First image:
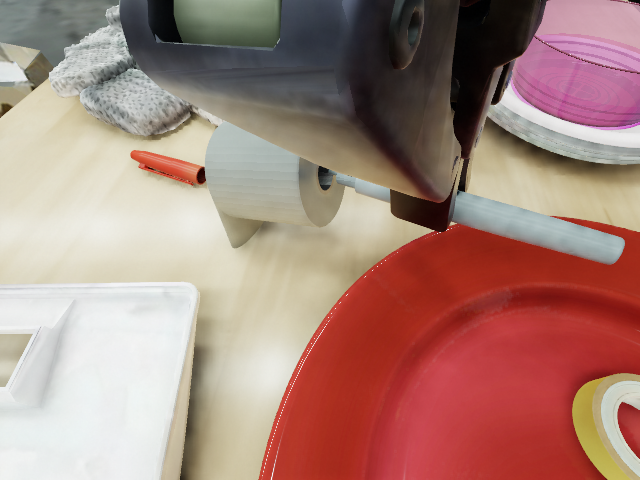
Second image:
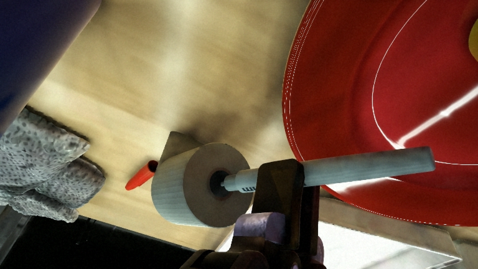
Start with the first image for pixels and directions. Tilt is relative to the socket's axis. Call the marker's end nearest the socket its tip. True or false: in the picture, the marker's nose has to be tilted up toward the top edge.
False

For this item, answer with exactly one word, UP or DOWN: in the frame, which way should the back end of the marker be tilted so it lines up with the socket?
UP

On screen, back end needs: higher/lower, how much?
Higher, 11.8°

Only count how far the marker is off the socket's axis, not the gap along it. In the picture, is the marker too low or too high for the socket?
It's too high in the picture.

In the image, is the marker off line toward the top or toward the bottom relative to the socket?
Toward the top

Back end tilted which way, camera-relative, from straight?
Toward the camera.

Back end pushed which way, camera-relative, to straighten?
Away from the camera.

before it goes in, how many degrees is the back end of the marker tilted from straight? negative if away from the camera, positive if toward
+4.4°
